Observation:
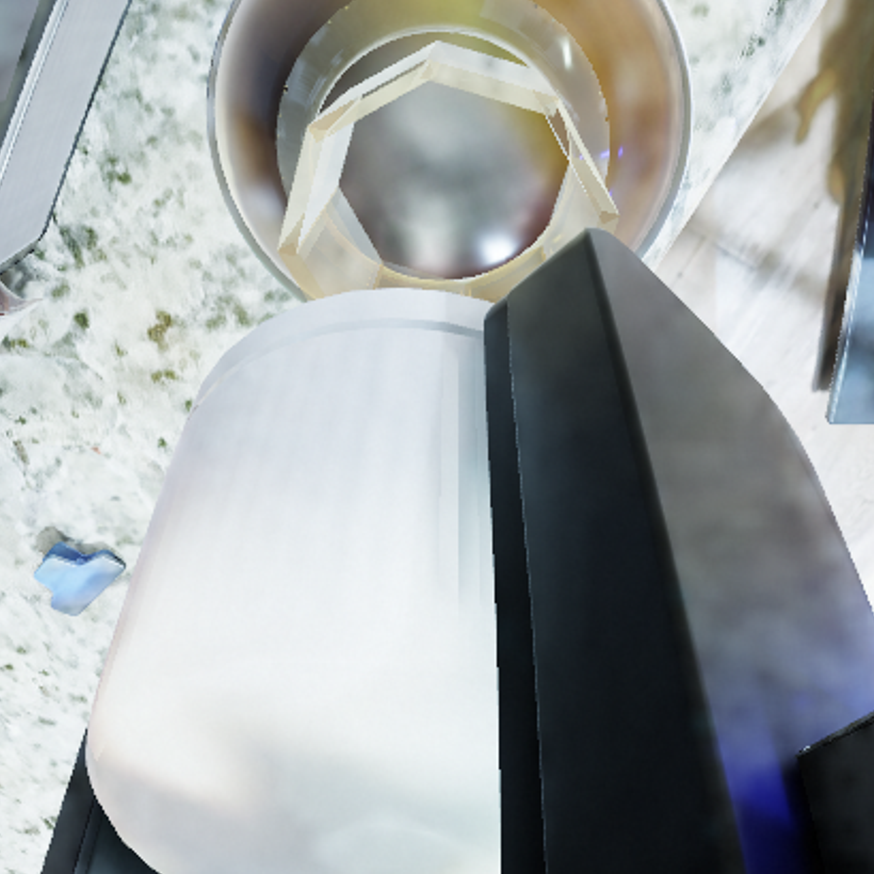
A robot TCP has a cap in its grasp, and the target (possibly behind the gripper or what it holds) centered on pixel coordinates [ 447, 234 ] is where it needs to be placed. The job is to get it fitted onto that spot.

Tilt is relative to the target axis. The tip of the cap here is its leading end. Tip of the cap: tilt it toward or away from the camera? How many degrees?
Away, 9°

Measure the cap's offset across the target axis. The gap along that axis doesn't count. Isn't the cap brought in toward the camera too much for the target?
No

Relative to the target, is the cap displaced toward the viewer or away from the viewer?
Away from the viewer
